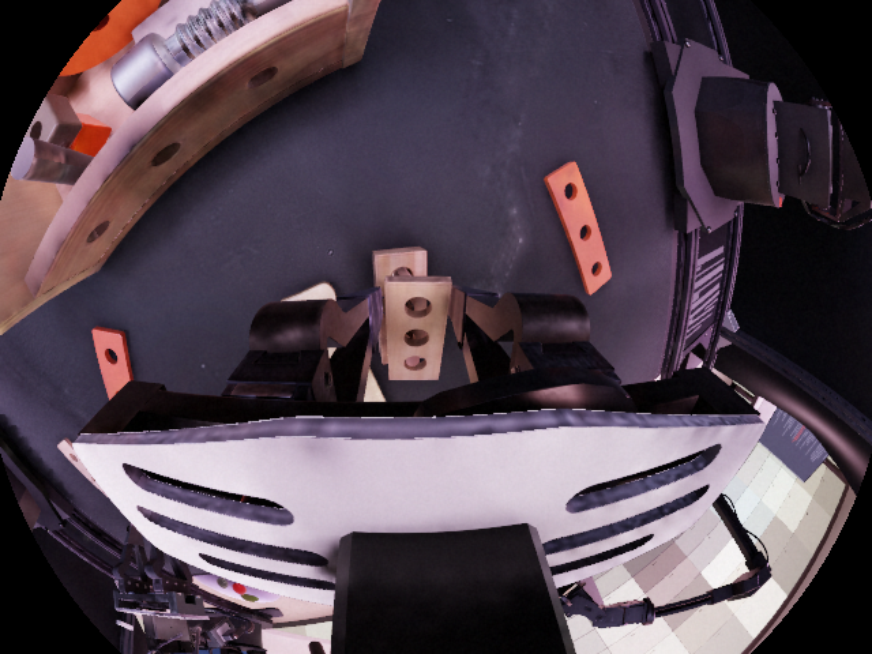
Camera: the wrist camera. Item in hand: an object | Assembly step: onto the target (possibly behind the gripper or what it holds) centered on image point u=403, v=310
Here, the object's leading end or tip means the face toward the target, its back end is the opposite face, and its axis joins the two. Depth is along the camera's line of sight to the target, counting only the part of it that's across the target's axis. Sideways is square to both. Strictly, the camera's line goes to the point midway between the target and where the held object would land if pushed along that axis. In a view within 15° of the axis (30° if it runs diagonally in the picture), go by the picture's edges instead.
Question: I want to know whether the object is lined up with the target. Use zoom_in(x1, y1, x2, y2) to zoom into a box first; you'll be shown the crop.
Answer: zoom_in(300, 220, 530, 450)
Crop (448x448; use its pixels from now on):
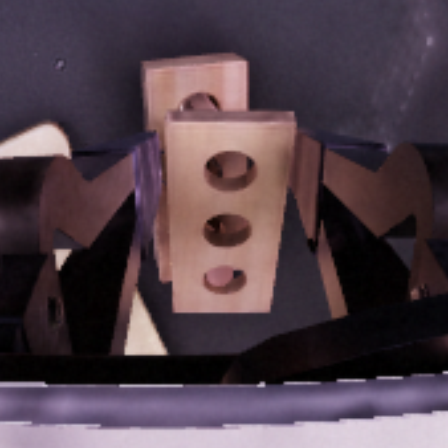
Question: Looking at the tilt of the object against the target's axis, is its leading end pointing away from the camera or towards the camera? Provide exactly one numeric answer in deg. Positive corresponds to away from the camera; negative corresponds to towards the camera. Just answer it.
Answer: -11
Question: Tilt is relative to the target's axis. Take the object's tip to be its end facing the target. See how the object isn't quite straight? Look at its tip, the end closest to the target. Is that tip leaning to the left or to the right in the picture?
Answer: Right
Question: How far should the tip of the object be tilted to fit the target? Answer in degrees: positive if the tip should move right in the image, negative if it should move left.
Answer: -19°
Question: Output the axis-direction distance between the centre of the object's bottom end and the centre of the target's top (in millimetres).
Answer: 26.5
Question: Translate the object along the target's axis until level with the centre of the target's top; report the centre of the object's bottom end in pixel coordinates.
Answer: [201, 179]
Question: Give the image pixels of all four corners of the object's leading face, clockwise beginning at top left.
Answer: [165, 109], [293, 110], [268, 298], [173, 299]
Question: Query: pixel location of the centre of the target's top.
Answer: [201, 178]
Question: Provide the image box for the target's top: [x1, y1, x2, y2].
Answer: [145, 59, 249, 283]
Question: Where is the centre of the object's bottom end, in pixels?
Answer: [224, 218]
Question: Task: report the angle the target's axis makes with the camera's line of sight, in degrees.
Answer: 27
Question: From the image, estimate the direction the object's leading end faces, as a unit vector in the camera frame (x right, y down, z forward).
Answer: [-0.08, -0.70, 0.71]
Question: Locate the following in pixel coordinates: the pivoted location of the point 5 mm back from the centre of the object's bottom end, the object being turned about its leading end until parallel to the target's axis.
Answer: [229, 227]
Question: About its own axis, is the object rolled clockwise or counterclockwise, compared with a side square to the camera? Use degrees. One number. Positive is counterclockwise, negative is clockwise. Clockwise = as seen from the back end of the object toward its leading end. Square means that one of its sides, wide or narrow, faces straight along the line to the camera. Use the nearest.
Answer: -4
